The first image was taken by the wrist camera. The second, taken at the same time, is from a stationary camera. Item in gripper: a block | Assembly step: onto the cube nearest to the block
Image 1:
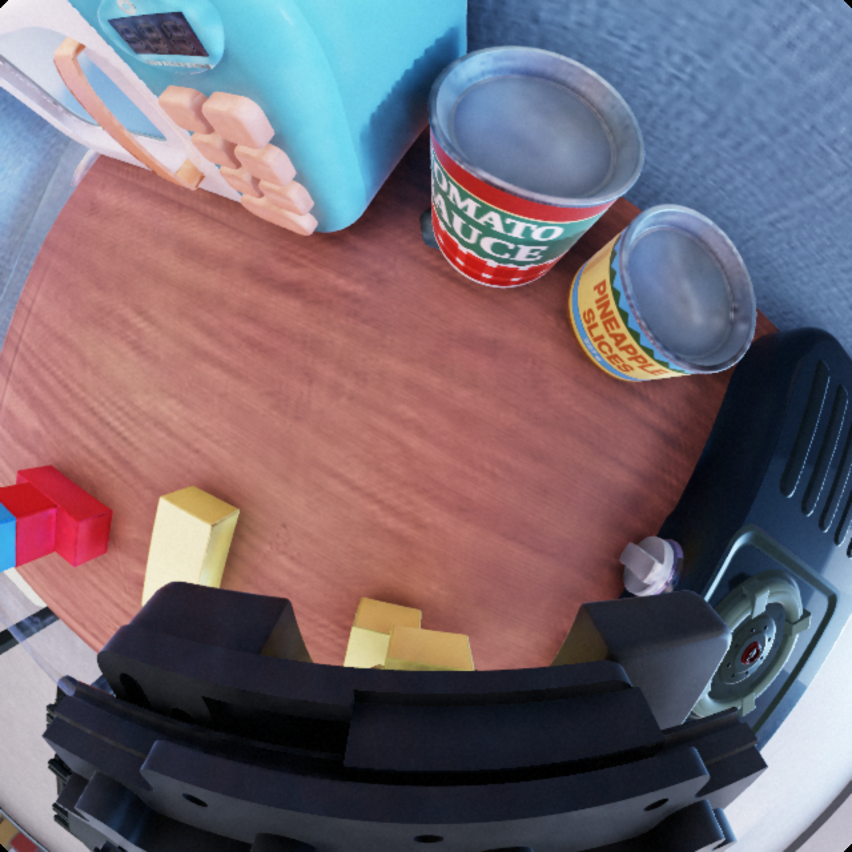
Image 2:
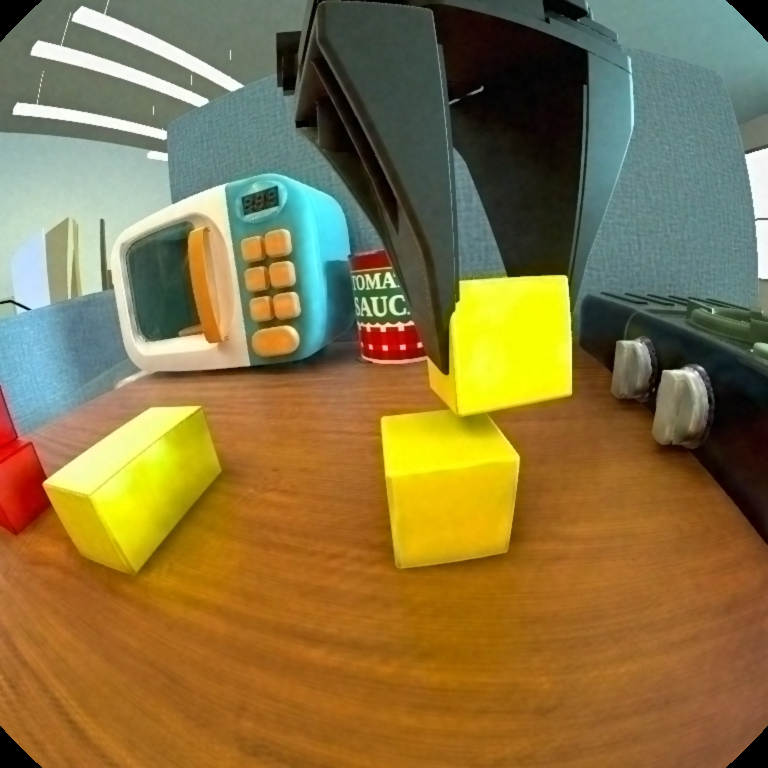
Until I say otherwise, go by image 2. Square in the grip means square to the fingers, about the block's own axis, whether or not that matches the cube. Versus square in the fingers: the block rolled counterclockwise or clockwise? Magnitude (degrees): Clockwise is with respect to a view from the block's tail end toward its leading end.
clockwise, 8°

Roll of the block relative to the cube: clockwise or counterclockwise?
counterclockwise

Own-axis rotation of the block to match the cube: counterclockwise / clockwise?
clockwise

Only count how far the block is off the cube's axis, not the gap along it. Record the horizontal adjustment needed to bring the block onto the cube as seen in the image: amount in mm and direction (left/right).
13.6 mm left

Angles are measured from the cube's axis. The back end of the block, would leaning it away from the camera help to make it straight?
No

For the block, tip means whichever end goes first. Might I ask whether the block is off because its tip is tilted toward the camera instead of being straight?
Yes

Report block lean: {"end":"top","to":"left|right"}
{"end":"top","to":"left"}

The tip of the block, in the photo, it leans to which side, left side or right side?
right

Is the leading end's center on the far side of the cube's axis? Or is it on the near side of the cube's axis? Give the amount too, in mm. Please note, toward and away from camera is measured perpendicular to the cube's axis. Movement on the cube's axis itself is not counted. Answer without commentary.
far side, 13.7 mm

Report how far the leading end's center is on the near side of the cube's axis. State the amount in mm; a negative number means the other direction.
-13.7
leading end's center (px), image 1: (423, 659)
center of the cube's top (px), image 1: (379, 661)
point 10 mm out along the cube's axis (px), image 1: (377, 675)
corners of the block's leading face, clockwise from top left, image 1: (391, 623), (468, 634), (454, 692), (381, 681)
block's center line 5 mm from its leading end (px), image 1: (423, 665)
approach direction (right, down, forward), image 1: [-0.01, -0.04, 1.00]
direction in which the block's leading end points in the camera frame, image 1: [0.00, 0.06, 1.00]
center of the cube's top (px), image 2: (442, 433)
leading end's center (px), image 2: (496, 392)
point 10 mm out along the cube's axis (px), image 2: (440, 394)
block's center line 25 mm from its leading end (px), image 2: (489, 297)
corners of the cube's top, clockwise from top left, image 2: (379, 415), (481, 404), (522, 456), (384, 475)
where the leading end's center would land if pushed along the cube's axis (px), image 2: (495, 410)
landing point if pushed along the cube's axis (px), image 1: (423, 652)
